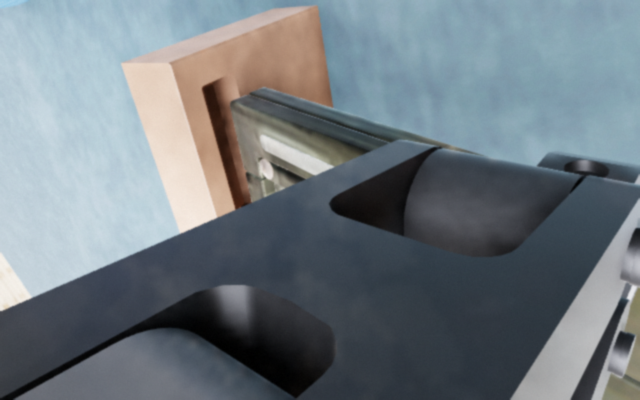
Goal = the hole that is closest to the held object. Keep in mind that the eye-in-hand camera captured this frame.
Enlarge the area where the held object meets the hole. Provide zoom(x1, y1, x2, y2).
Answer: zoom(110, 0, 450, 340)
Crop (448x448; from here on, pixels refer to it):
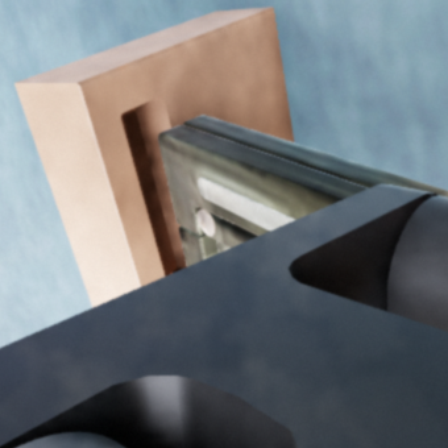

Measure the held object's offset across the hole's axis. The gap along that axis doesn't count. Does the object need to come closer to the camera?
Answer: Yes.

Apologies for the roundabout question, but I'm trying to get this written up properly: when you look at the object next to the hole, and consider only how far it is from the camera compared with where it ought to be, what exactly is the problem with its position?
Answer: It's too far from the camera

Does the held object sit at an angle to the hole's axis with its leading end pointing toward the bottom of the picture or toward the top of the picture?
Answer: Up

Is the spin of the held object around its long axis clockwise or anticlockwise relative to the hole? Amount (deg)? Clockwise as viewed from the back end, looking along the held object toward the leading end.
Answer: Anticlockwise, 0.7°

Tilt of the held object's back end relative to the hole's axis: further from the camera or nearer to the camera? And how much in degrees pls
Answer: Nearer, 13.1°

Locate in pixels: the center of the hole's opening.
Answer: (167, 202)

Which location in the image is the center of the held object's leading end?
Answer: (198, 214)

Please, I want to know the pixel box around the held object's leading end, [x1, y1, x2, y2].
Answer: [154, 113, 235, 305]

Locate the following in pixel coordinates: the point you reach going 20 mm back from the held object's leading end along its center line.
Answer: (241, 235)

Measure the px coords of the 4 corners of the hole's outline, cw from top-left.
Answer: (120, 114), (163, 94), (206, 274), (172, 301)

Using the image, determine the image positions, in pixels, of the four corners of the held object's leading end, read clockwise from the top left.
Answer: (154, 131), (203, 113), (235, 283), (194, 305)

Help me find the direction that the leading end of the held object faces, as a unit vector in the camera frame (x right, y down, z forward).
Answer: [-0.64, -0.33, 0.69]

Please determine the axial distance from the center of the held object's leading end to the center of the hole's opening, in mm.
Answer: 5.3 mm

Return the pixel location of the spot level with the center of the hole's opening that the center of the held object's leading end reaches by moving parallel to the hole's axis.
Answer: (185, 212)
